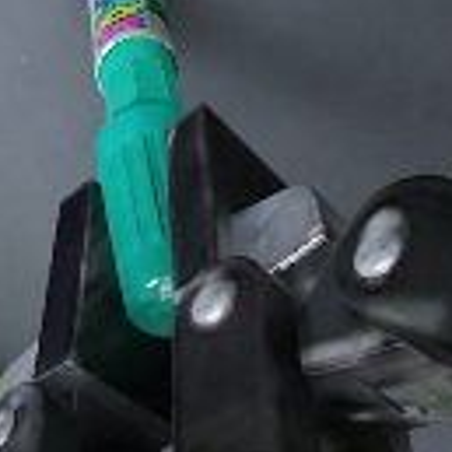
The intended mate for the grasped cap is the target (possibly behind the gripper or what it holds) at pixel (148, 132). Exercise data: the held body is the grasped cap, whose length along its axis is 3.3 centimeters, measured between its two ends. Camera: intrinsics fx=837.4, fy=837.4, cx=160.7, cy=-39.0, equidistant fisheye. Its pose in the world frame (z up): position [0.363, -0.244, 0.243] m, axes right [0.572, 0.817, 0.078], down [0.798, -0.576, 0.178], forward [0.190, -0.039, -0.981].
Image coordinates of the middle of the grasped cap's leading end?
(149, 143)

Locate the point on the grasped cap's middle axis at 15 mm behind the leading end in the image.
(163, 215)

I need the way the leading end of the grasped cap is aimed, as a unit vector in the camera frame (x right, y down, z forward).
[-0.15, -0.53, 0.84]

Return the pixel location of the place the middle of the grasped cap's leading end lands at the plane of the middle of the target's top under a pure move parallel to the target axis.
(147, 134)

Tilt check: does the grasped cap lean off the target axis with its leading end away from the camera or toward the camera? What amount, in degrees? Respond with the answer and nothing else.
22 degrees toward

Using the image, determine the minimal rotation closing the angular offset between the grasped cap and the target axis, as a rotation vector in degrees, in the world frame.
[-9, -20, 0]

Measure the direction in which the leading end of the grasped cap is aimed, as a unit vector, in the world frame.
[-0.35, 0.15, -0.93]

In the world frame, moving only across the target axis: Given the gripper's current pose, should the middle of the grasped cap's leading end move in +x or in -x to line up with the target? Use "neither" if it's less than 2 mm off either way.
neither

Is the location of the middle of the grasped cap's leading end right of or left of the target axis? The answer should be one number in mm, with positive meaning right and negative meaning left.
0
